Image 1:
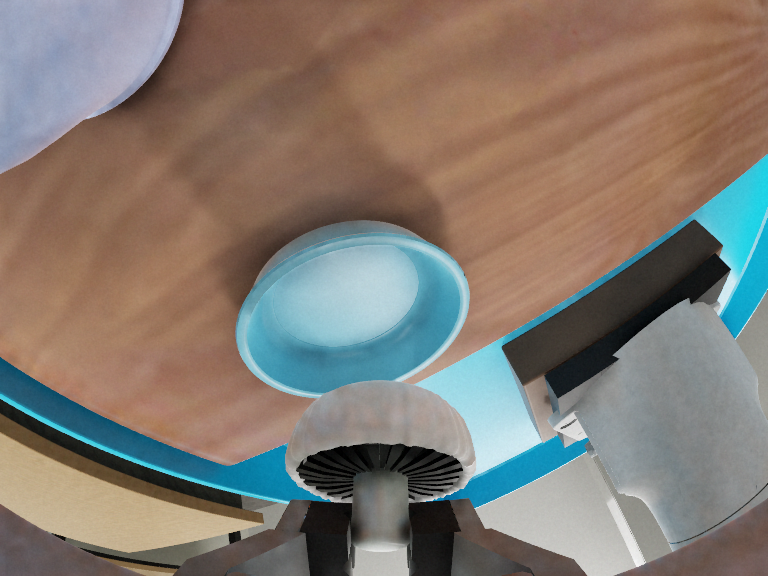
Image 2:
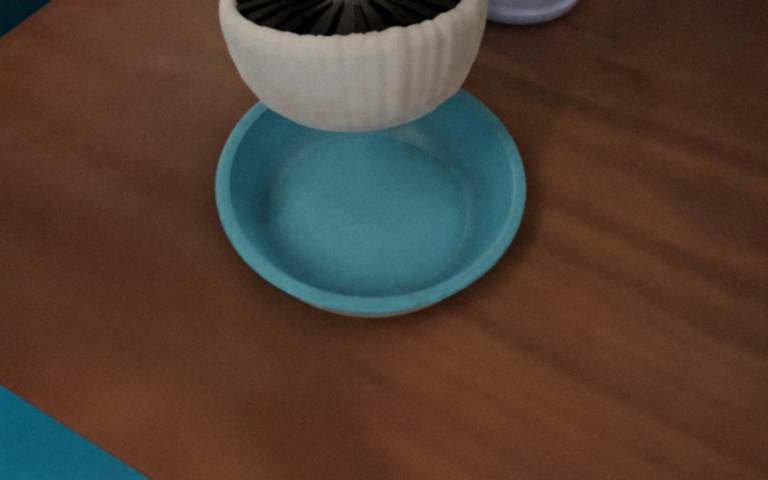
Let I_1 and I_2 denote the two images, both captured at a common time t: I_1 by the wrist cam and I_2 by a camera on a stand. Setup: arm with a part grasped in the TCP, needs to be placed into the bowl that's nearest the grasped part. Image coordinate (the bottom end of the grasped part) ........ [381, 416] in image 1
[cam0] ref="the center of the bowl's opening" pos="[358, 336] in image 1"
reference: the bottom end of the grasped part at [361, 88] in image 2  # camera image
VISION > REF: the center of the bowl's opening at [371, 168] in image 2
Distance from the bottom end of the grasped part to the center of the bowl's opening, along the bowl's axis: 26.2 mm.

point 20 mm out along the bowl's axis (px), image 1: [375, 391]
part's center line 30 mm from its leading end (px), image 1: [380, 524]
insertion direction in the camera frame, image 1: [-0.26, -0.67, 0.69]
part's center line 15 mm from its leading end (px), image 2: [354, 9]
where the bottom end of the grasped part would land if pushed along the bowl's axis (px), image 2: [362, 173]
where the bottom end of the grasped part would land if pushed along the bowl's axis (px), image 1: [358, 341]

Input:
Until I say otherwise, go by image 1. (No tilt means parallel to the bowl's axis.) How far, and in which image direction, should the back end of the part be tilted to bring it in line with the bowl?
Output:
15° to the right

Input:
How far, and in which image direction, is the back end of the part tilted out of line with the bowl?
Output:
15° to the left

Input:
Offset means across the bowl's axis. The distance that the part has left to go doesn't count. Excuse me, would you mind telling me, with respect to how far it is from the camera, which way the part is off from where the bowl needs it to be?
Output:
Too far from the camera

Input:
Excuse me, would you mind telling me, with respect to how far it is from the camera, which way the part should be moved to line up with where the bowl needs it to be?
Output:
Nearer the camera

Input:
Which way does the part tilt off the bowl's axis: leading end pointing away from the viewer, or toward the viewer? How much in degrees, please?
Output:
away, 8°

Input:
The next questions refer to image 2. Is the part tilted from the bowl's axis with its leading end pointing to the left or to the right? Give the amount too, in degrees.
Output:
right, 4°
